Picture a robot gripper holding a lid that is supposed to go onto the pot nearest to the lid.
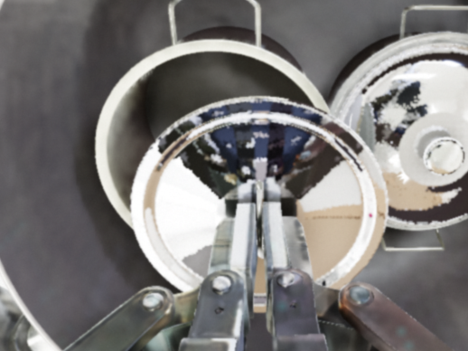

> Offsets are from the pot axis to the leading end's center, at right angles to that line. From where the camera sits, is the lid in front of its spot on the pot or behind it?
behind

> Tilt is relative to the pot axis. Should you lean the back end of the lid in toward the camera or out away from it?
toward

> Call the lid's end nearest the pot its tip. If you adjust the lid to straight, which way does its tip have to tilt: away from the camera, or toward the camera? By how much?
Away from the camera, 4 degrees

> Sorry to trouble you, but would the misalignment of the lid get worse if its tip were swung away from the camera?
No

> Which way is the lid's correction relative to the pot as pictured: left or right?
Left
